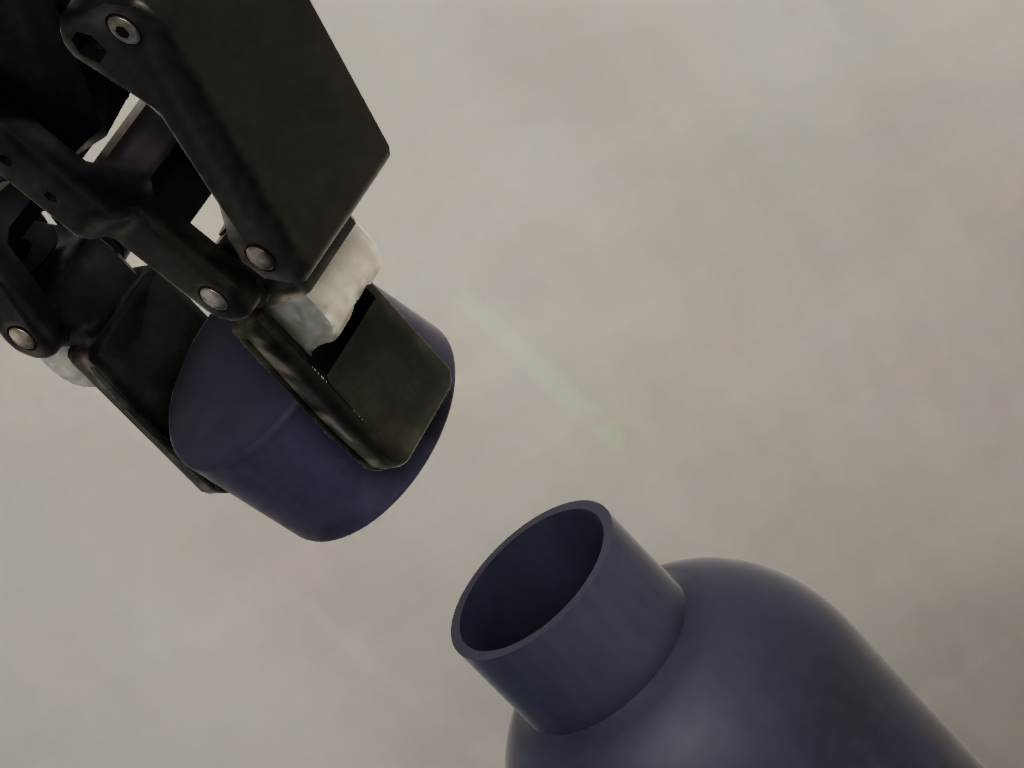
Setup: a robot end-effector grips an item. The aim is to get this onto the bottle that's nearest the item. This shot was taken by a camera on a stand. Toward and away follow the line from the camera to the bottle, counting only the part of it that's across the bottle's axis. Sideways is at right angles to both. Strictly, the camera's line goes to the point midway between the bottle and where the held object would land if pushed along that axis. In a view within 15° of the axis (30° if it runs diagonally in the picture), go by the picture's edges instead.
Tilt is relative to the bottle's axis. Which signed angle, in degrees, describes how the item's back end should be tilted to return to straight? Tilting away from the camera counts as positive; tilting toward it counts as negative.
+8°

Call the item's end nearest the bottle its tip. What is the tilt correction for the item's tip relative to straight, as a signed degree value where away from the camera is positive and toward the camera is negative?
-8°

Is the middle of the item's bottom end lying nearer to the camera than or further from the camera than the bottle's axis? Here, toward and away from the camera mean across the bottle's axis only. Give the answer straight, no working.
nearer

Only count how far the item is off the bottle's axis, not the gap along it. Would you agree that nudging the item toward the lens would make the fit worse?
Yes

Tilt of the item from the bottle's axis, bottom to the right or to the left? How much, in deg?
right, 11 degrees

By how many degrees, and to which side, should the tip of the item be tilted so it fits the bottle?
11° to the left
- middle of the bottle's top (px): [530, 579]
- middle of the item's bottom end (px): [370, 433]
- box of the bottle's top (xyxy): [451, 500, 612, 659]
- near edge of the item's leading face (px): [418, 478]
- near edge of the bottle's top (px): [565, 614]
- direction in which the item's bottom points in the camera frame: [0.70, 0.48, 0.53]
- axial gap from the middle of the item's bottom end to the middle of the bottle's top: 44 mm
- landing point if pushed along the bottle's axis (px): [532, 599]
